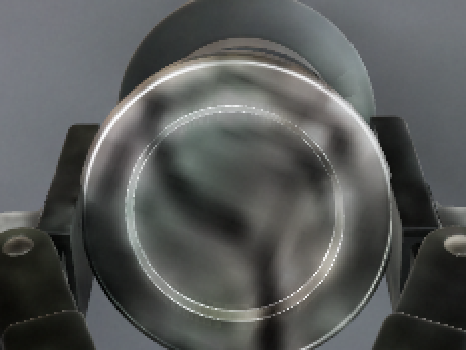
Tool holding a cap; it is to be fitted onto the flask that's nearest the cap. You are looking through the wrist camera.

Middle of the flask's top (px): (245, 151)
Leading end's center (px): (233, 189)
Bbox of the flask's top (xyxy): [140, 47, 352, 253]
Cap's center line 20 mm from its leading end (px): (232, 209)
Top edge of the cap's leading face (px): (235, 49)
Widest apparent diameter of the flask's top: 213 px
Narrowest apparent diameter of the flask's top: 205 px
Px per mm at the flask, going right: 4.4
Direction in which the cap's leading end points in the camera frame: [0.15, -0.04, 0.99]
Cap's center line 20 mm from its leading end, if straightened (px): (233, 215)
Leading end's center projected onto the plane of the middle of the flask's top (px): (234, 160)
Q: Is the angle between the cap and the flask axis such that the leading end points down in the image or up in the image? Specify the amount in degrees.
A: Down, 3°
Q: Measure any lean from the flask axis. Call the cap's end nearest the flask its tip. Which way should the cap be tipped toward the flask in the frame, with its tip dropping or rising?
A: rising
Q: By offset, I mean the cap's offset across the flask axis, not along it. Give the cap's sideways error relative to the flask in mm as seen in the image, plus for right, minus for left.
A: -2.4 mm
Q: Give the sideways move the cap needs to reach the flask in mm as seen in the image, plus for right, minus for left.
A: +2.4 mm
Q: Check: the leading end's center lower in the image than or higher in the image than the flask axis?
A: Lower
